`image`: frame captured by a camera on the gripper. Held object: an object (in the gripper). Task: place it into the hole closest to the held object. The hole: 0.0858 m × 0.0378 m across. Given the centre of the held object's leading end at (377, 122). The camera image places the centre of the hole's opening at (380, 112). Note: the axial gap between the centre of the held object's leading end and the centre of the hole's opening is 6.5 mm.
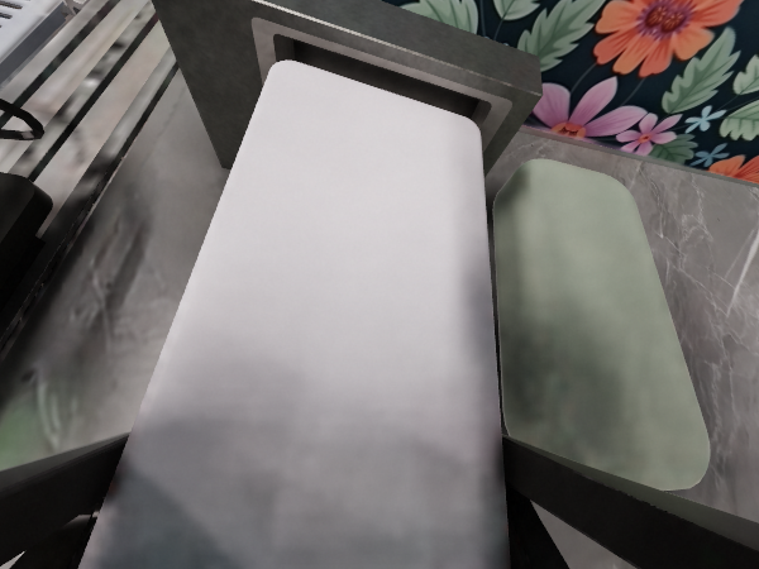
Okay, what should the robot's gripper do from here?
Tilt the object's rear end 5° to the left, pivoting on its leading end. Twist it 4° anticlockwise, as seen from its rear end. Then push it straight in.

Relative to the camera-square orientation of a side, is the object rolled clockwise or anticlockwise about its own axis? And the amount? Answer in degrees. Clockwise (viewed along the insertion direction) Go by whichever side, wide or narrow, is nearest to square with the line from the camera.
Clockwise, 7°
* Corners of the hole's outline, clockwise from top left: (272, 31), (494, 103), (456, 170), (284, 120)
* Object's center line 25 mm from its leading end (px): (371, 168)
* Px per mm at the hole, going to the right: 2.4
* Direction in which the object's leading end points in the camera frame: [0.07, -0.91, 0.42]
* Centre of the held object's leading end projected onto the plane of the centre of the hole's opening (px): (379, 112)
